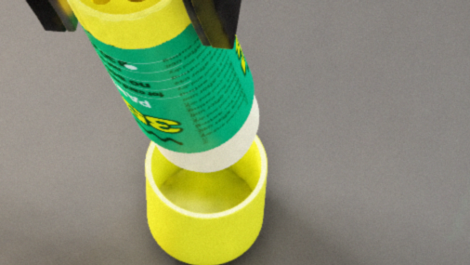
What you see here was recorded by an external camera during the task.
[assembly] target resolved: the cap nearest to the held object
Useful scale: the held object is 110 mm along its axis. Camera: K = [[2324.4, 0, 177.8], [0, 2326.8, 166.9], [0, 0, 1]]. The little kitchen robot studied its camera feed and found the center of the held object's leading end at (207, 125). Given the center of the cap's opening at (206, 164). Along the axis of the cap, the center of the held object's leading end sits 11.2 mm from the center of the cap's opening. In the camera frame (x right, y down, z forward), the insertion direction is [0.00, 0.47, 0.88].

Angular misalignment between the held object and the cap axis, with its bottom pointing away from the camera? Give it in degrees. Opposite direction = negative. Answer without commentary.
10

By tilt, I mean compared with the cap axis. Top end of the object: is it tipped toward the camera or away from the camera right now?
toward

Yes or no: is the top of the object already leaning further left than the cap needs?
yes

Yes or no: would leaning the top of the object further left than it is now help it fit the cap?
no

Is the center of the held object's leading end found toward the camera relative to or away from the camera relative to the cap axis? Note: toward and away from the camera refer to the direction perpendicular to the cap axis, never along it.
Away

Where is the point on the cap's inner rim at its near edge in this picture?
(205, 214)

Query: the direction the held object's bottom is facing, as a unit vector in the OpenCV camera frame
[0.17, 0.30, 0.94]

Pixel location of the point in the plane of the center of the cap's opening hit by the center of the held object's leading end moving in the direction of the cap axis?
(207, 147)

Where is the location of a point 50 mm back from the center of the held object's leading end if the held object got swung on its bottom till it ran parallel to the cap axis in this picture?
(210, 19)
